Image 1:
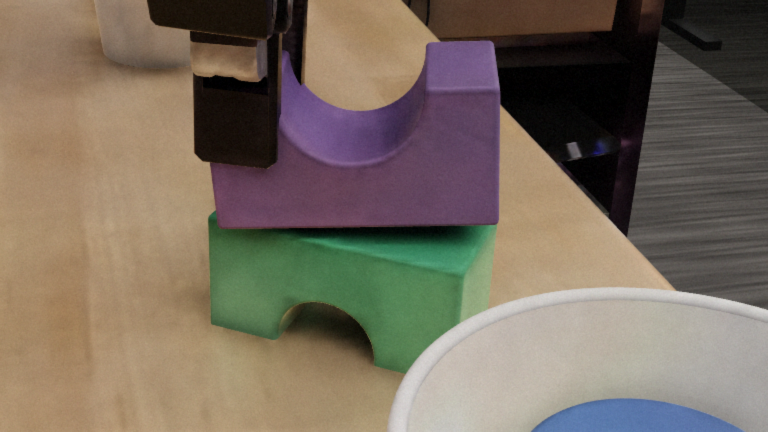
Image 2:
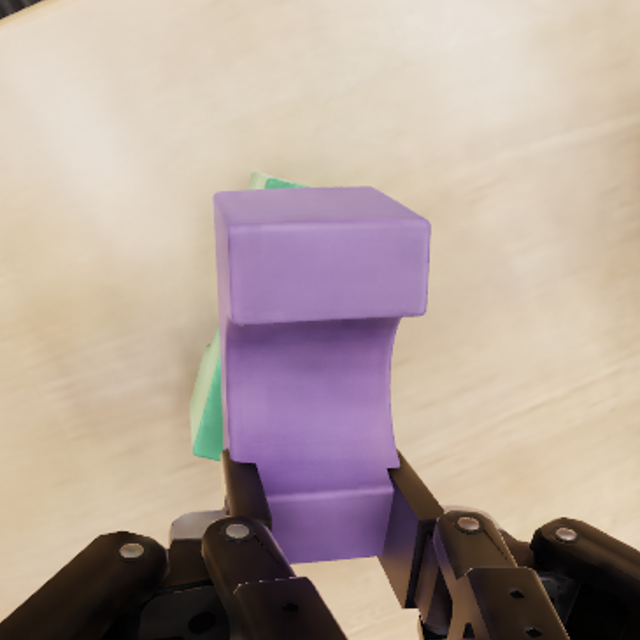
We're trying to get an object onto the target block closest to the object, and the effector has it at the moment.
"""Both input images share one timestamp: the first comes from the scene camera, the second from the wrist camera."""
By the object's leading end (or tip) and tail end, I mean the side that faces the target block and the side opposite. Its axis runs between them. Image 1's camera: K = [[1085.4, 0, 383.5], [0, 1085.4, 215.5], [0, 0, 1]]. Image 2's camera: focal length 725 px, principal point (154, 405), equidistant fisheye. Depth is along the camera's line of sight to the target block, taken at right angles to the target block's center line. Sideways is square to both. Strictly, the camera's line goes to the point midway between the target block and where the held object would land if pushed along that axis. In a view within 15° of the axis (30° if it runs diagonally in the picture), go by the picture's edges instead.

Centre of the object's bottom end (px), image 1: (361, 197)
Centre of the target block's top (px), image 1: (355, 214)
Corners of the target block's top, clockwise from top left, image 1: (205, 215), (263, 165), (500, 213), (463, 273)
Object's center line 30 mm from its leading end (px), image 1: (355, 97)
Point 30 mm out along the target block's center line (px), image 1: (359, 115)
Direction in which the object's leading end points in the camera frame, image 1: [0.04, 0.88, 0.46]
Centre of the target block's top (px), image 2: (299, 341)
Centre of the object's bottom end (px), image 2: (296, 340)
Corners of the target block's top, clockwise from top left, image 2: (267, 176), (410, 218), (322, 486), (190, 457)
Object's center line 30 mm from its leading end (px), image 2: (321, 393)
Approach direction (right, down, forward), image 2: [0.03, -0.36, 0.93]
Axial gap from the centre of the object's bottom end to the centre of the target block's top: 5 mm
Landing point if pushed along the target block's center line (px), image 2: (293, 335)
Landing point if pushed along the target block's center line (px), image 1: (360, 212)

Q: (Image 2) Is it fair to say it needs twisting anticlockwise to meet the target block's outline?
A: No

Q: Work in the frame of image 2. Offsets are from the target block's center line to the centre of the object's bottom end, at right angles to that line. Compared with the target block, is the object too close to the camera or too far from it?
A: Too close

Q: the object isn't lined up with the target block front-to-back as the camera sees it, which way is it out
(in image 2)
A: forward, toward the camera

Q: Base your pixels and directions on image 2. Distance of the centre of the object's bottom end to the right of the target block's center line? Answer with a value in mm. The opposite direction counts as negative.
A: -1

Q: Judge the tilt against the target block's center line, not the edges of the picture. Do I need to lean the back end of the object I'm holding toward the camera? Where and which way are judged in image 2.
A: Yes.

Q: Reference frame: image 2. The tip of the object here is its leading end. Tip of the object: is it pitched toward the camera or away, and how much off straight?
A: Toward, 4.9°

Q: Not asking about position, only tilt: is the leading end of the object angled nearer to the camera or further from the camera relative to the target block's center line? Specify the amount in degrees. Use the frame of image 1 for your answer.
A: Further, 0.4°
